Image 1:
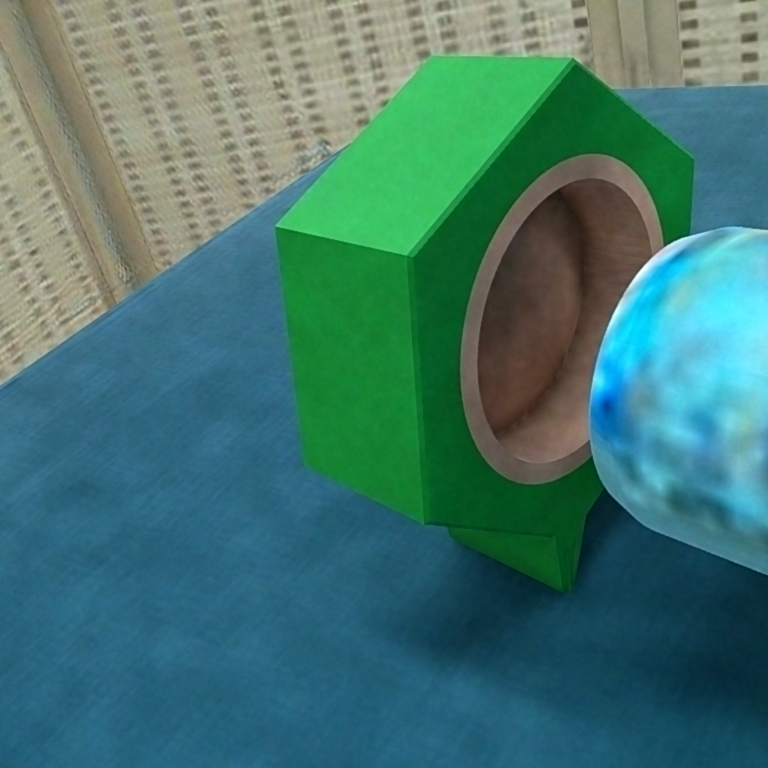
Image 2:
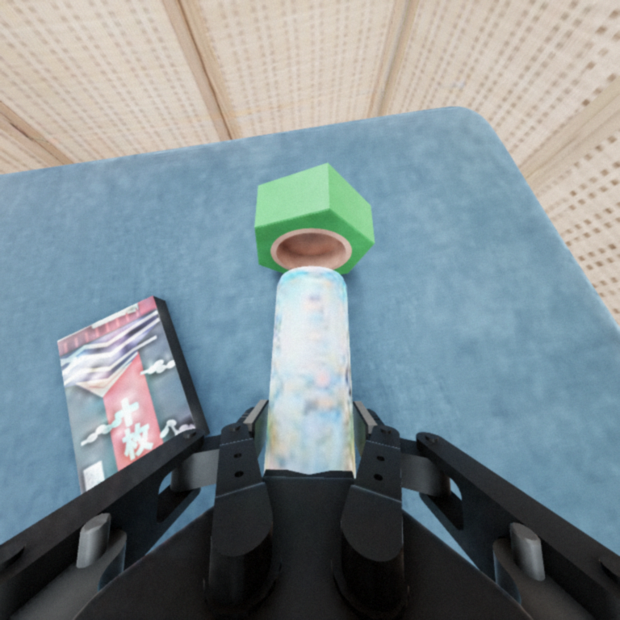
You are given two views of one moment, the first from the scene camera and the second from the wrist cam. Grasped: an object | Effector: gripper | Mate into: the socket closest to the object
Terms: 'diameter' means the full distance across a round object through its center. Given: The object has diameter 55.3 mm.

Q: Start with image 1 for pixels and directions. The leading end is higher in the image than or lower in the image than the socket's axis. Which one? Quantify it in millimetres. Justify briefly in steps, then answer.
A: Leading end at [671, 374], socket at [573, 325]
Gap along the axis ≈ 20.6 mm
Pushed straight in, it lands at [578, 349]
Its miss has a component of 22.3 px toward the bottom of the picture
Scale that way ≈ 5.13 px/mm
Offset = 22.3 / 5.13 = 4.3 mm
Final answer: lower, 4.3 mm
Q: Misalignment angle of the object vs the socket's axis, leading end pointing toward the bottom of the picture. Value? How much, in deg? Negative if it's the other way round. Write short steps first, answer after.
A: Leading end at [671, 374]
10 mm back along its center line: [722, 387]
If it were straight, that would be at [722, 388]
The difference has a component of 0.9 px toward the top of the picture
At about 5.73 px/mm, that's 0.9 / 5.73 = 0.2 mm
Its back end leans asin(0.2 / 10) = 1° that way, so its leading end points toward the bottom of the picture
Final answer: 1
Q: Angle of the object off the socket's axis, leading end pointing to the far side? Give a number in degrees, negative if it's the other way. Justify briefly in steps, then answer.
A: Leading end at [671, 374]
10 mm back along its center line: [722, 387]
If it were straight, that would be at [722, 388]
The difference has a component of 0.8 px to the near side
At about 2.5 px/mm, that's 0.8 / 2.5 = 0.3 mm
Its back end leans asin(0.3 / 10) = 2° that way, so its leading end points to the far side
Final answer: 2
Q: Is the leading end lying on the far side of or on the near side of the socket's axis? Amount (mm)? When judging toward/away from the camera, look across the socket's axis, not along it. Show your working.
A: Image 1: leading end at [671, 374], socket at [573, 325]
Image 2: leading end at [311, 281], socket at [311, 255]
Let g be the gap along the axis, d the offset away from image 1's camera, and s the offset downward in image 1
s ≈ 4.3 mm
In image 1 it looks 19.4 mm out along the axis: 0.83 g + 0.55 d - 0.01 s = 19.4
In image 2 it looks 0.6 mm across the axis (right is positive): 0.79 d - 0.62 s = 0.6
Solving: g = 20.7 mm, d = 4.1 mm
Final answer: far side, 4.1 mm
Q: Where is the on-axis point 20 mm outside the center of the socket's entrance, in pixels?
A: [665, 348]
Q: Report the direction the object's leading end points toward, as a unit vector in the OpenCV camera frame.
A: [-0.67, -0.23, 0.71]
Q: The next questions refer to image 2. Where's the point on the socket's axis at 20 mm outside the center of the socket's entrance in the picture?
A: [311, 278]
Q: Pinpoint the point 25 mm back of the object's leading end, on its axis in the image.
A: [311, 311]
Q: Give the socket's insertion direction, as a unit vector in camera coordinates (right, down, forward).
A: [0.00, -0.96, 0.27]
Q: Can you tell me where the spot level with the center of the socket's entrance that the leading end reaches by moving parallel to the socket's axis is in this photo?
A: [311, 259]
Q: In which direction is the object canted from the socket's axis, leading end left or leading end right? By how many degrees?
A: right, 1°
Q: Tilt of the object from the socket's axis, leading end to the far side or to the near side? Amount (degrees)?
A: far side, 2°
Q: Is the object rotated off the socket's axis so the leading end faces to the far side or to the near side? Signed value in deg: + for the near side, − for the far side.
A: -2
